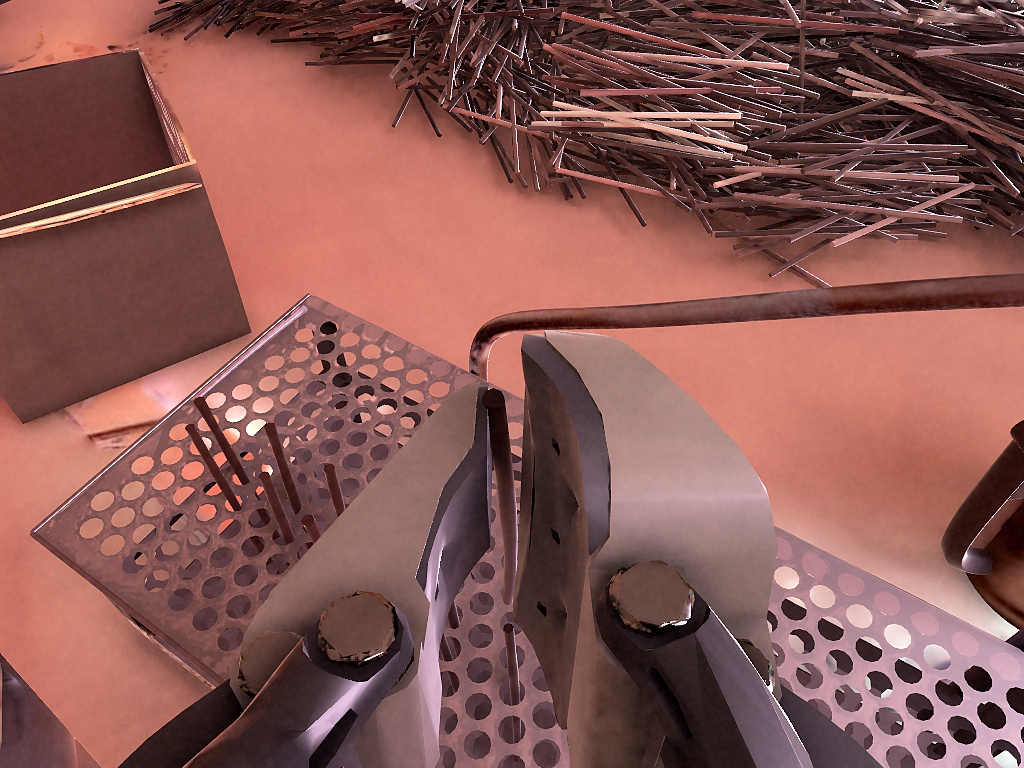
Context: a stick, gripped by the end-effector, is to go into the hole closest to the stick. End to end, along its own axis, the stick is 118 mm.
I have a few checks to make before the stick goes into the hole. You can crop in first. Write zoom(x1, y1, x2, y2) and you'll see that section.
zoom(370, 460, 610, 700)
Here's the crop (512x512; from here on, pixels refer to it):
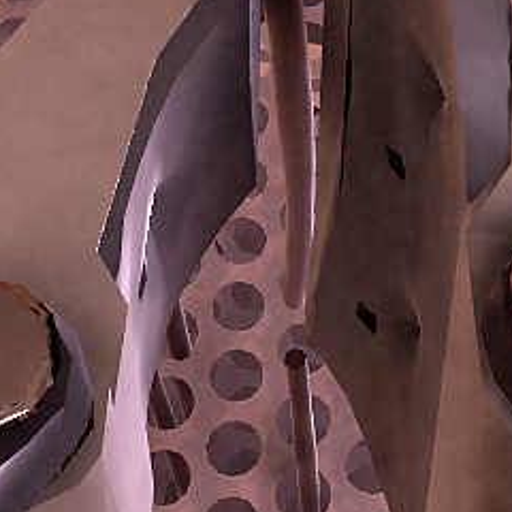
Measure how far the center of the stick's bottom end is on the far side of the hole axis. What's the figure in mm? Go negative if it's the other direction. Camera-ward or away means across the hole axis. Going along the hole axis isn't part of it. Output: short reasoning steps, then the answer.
Bottom at (295, 298), hole at (303, 419)
Gap along the axis ≈ 43.6 mm
Pushed straight in, it lands at (303, 430)
Its miss has a component of 10.6 px towards the camera
Scale that way ≈ 6.81 px/mm
Offset = 10.6 / 6.81 = 1.6 mm
Final answer: -1.6
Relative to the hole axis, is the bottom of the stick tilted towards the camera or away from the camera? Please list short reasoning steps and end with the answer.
If it were straight, the stick would be seen about 25° from end-on
It's seen about 13° from end-on
Its upper end leans 25 - 13 = 12° towards the camera, so its bottom points away from the camera
Final answer: away
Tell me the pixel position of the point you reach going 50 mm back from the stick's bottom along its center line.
(286, 178)
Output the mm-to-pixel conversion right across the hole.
6.9
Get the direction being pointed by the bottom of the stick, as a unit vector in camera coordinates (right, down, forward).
[0.01, 0.47, 0.88]
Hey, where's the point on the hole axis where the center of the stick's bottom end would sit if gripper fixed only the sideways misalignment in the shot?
(295, 286)
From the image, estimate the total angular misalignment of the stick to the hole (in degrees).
12°
